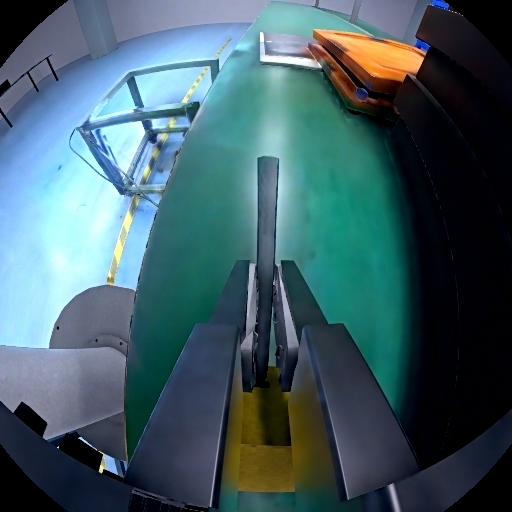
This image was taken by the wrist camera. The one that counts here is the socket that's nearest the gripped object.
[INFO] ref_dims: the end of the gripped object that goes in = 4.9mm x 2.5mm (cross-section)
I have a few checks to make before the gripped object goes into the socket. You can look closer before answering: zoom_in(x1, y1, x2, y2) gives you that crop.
zoom_in(210, 310, 310, 410)
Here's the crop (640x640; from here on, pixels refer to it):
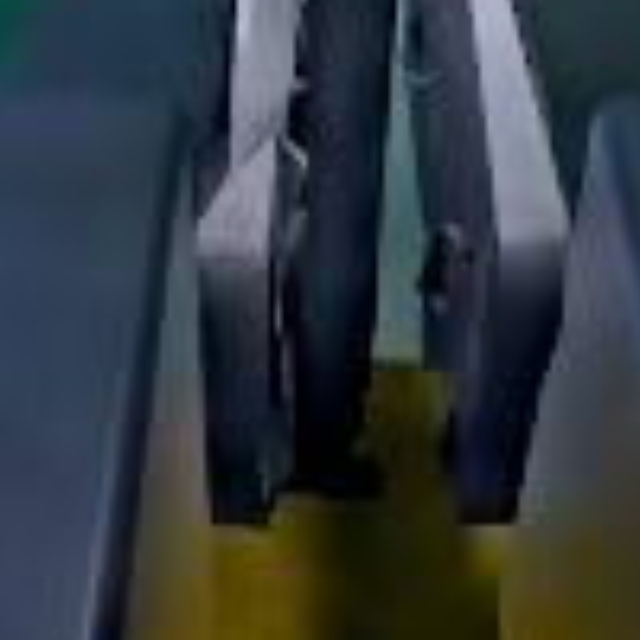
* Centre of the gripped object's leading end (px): [325, 470]
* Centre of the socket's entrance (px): [324, 474]
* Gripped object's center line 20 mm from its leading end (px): [338, 185]
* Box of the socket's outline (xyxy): [267, 447, 381, 500]
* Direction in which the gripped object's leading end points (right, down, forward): [-0.03, 1.00, 0.09]
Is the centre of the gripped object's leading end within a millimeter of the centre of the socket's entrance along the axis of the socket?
Yes
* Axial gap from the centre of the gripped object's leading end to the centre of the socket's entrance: 0 mm
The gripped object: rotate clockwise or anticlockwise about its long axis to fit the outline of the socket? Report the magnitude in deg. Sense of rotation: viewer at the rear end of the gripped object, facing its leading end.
Unclear from this view: probably between 20.0° clockwise and 10.0° anticlockwise. I'd look again from closer, or from another side.
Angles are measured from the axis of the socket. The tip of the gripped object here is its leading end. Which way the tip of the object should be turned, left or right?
It should be turned to the left.
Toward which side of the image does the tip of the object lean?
Right
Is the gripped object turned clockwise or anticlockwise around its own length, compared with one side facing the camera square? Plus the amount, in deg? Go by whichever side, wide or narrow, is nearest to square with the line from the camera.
Unclear from this view: somewhere between 12.0° clockwise and 18.0° anticlockwise. I'd look again from closer, or from another side.
